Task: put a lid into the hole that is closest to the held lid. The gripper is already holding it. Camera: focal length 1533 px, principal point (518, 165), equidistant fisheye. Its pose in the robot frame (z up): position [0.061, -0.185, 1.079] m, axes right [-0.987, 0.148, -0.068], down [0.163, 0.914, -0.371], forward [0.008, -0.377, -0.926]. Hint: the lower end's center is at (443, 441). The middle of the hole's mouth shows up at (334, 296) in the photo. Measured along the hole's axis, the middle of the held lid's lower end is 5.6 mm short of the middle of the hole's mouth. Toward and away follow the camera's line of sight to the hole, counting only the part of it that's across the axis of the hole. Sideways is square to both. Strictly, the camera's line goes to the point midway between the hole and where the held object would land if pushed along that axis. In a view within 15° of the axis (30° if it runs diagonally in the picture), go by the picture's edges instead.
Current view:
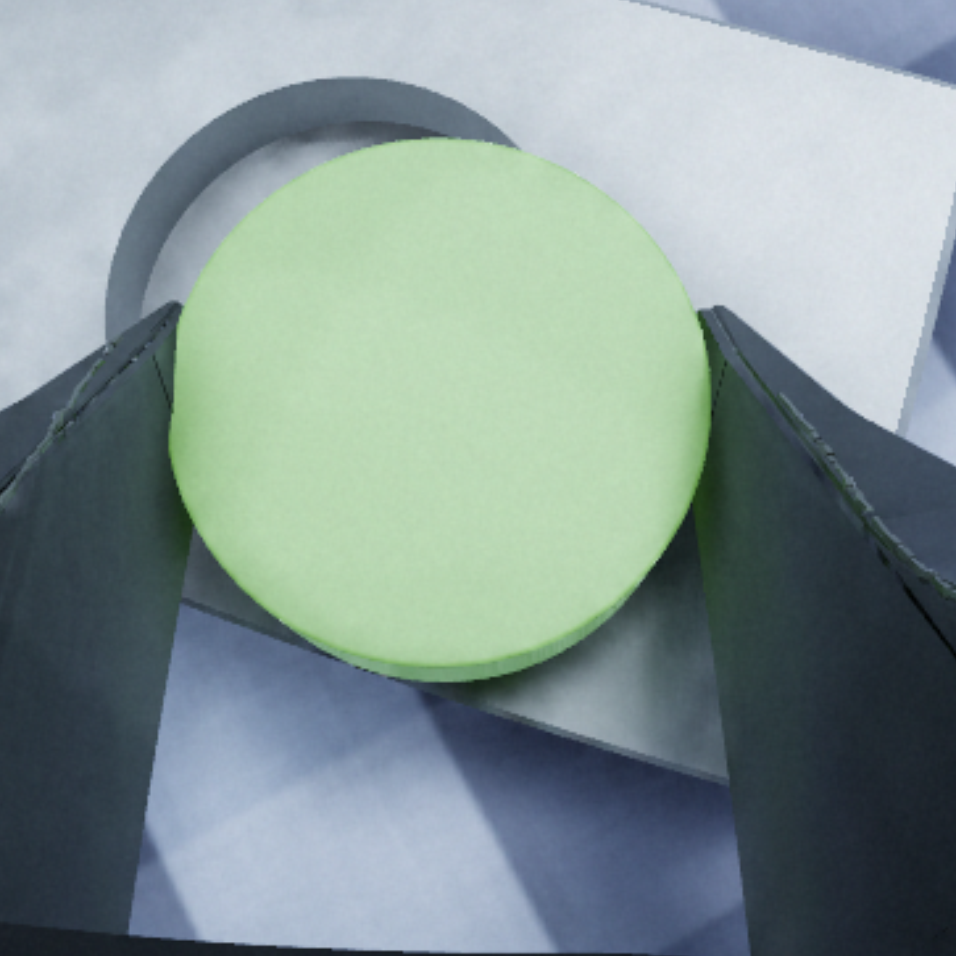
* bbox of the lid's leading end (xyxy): [205, 218, 681, 681]

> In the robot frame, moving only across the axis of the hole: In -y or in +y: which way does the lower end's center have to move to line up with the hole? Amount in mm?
-y, 19.4 mm

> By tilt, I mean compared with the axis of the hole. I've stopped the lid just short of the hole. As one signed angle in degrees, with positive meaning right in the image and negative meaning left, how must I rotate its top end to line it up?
-5°

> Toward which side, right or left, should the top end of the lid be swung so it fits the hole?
left

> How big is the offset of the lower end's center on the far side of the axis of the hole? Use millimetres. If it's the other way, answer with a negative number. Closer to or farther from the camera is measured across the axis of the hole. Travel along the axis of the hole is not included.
-21.9
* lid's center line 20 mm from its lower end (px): (436, 394)
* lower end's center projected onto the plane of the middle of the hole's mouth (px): (449, 452)
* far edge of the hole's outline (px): (225, 111)

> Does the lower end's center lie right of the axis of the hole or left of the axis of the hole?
right

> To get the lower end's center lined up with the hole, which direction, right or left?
left
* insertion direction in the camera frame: [0.07, 0.37, 0.93]

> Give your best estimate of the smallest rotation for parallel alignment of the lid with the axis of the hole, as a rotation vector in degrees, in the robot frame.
[0, 5, 0]
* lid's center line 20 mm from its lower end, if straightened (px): (417, 397)
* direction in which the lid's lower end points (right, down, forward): [-0.02, 0.39, 0.92]
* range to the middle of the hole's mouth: 17.0 cm

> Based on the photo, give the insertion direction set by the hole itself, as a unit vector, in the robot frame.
[0.00, 0.00, -1.00]
